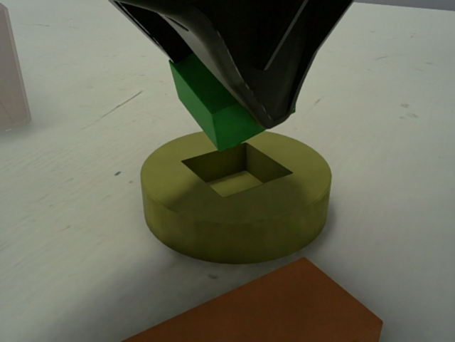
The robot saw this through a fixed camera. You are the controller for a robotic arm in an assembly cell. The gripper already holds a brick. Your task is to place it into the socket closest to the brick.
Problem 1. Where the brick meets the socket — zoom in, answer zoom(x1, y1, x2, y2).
zoom(150, 10, 360, 220)
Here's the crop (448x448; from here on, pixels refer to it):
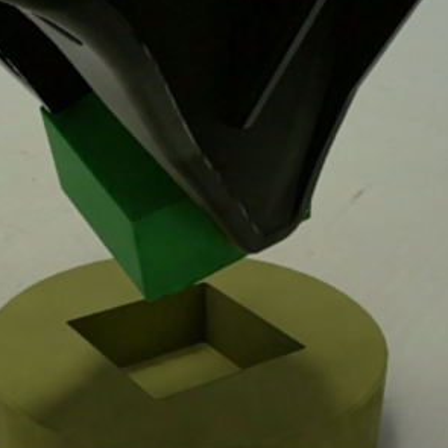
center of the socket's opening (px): (183, 334)
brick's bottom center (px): (185, 222)
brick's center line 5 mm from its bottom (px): (182, 202)
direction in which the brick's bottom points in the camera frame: [0.11, 0.59, 0.80]
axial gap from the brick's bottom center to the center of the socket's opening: 22.7 mm
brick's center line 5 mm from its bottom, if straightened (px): (185, 195)
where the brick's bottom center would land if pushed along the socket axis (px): (184, 334)
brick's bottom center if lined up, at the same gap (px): (184, 221)

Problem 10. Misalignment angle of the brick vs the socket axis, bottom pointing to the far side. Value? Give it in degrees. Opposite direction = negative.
+25

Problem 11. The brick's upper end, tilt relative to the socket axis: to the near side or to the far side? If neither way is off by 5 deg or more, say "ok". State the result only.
near side

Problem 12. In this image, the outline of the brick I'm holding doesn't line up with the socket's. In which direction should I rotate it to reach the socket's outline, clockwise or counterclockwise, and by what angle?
Counterclockwise, 4°.

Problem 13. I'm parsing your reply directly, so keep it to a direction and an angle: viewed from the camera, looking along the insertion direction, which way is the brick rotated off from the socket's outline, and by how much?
clockwise 4°

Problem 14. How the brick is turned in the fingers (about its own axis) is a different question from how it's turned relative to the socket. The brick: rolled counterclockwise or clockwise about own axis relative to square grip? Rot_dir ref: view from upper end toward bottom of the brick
clockwise

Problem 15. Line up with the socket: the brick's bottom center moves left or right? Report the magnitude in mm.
left, 0.1 mm
